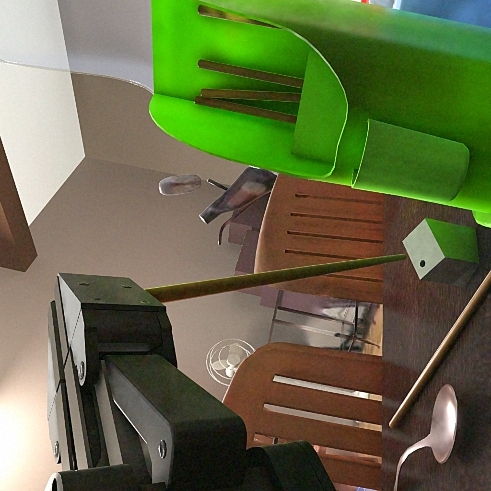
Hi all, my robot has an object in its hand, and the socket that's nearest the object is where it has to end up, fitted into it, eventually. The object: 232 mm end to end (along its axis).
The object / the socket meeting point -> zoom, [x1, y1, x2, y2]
[350, 210, 450, 310]
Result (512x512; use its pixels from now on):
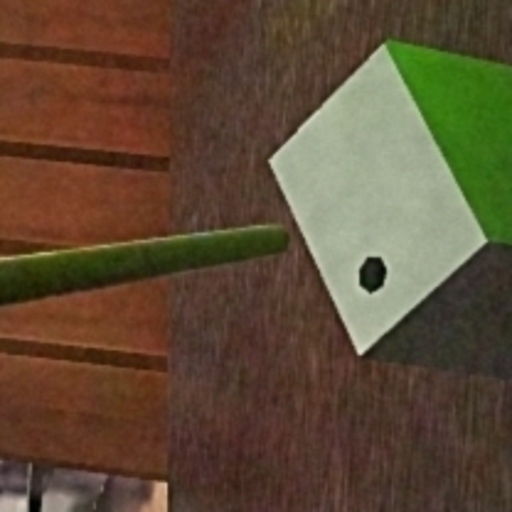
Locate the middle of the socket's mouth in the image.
(372, 274)
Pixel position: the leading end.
(274, 239)
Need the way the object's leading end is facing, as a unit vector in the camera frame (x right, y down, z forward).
[0.71, -0.06, 0.70]
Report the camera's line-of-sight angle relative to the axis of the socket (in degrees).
46
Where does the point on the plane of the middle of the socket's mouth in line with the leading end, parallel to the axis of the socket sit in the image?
(408, 262)
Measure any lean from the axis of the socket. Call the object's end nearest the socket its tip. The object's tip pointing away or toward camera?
away
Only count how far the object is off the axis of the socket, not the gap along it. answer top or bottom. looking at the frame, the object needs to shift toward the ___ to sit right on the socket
bottom
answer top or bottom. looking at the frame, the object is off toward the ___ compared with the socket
top
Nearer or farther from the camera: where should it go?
farther
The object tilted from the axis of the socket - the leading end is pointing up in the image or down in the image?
up
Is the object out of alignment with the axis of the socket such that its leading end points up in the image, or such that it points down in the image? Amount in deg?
9° up
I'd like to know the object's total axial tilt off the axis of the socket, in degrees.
24
